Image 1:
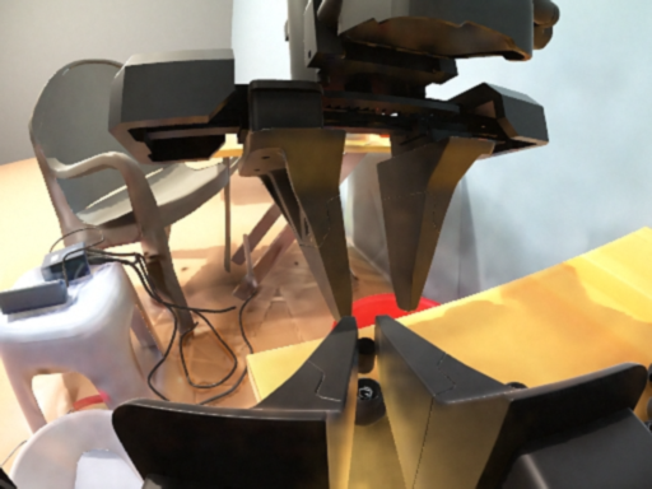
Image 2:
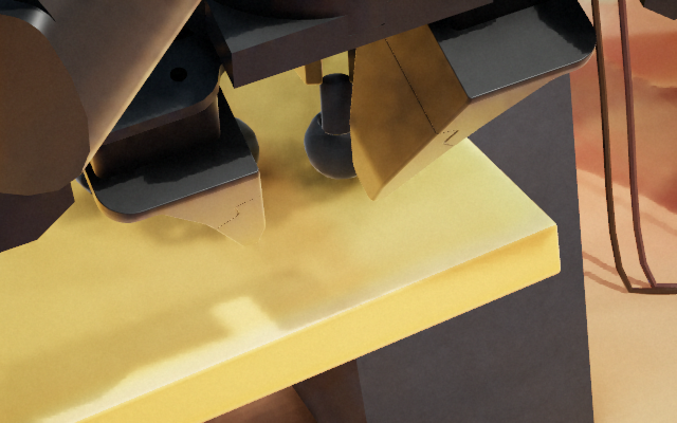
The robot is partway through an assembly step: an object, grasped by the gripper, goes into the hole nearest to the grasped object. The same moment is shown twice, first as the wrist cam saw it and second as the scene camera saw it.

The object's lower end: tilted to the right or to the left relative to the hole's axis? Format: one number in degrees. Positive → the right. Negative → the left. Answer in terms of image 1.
2.3
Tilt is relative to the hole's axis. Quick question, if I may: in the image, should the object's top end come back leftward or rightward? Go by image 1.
It should come back 2.3° rightward.
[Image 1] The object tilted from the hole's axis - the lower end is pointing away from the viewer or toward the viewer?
away
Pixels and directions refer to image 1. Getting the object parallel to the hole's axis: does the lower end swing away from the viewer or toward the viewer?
toward
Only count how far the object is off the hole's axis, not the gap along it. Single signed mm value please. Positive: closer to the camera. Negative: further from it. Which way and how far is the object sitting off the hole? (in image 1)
-8.6
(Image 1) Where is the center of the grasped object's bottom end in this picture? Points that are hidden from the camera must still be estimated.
(363, 365)
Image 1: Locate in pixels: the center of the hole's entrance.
(366, 389)
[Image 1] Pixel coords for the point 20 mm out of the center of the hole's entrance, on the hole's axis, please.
(374, 347)
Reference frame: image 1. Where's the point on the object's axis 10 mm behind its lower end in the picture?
(364, 350)
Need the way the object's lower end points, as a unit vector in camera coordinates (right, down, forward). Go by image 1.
[0.04, 0.79, 0.61]
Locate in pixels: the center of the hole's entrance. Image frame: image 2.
(337, 117)
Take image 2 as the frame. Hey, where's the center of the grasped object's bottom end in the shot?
(338, 129)
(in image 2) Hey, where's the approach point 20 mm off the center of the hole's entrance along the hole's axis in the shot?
(325, 46)
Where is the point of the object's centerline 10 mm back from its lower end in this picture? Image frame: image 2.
(336, 89)
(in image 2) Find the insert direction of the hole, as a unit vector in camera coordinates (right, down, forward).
[0.13, 0.80, 0.59]
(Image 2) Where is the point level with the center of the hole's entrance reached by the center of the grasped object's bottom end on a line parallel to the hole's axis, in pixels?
(340, 137)
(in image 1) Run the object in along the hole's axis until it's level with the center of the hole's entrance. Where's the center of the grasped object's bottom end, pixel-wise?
(362, 370)
